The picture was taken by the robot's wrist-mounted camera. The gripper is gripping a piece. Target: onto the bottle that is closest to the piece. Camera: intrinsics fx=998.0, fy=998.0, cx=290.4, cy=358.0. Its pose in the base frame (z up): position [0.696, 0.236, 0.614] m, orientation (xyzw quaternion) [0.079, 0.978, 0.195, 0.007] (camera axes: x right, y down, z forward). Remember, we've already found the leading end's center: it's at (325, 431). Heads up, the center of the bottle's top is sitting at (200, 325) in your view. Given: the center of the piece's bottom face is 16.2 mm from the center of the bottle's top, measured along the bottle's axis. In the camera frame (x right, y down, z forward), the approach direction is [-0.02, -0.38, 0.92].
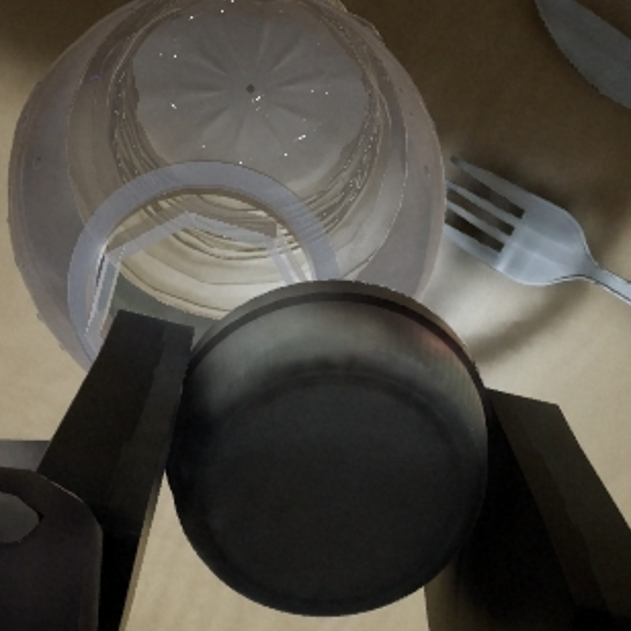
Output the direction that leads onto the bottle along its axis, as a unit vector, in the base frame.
[0.00, 0.00, -1.00]
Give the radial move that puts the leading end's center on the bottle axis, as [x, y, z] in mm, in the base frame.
[11.6, -6.4, 0.0]
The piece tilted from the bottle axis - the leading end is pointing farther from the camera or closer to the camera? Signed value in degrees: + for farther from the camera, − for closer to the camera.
-1
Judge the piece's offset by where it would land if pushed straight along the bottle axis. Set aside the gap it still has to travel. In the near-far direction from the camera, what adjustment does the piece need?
Move it nearer the camera.
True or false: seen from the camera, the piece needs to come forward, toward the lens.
True
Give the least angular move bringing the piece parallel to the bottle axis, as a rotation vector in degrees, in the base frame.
[1, -1, 0]
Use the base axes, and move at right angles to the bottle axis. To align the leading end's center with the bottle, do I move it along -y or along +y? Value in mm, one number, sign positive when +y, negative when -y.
-6.4
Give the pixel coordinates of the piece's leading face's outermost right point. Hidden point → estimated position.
(487, 437)
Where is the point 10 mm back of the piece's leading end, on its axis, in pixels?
(329, 487)
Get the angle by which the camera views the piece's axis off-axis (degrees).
28
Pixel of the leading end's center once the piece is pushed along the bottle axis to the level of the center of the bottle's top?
(318, 363)
